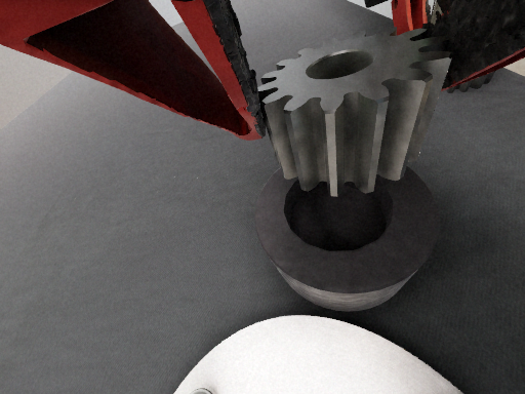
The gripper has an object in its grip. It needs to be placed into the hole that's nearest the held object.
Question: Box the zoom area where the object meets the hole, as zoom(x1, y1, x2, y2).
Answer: zoom(160, 20, 480, 340)
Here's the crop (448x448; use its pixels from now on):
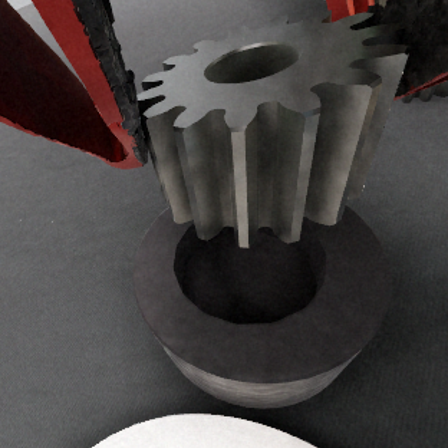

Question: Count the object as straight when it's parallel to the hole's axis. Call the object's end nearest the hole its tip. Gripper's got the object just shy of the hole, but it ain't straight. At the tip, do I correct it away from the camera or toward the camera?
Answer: Away

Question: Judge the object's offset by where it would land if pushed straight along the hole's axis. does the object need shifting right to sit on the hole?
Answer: no

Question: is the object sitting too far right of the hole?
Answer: yes

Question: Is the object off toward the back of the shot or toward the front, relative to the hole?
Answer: Toward the back

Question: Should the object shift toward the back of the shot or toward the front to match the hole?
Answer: Toward the front

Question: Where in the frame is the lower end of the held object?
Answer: x=252, y=179

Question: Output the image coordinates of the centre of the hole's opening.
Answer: x=243, y=256

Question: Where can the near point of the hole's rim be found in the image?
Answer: x=243, y=324

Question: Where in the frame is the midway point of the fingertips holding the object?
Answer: x=242, y=136

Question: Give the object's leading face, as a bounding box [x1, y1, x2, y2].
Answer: [164, 128, 361, 249]

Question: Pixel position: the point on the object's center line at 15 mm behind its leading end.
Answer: x=251, y=118

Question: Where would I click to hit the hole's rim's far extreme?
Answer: x=243, y=204

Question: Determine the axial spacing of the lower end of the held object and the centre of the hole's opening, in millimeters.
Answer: 27

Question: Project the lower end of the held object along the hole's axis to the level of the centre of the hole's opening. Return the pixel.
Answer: x=251, y=247
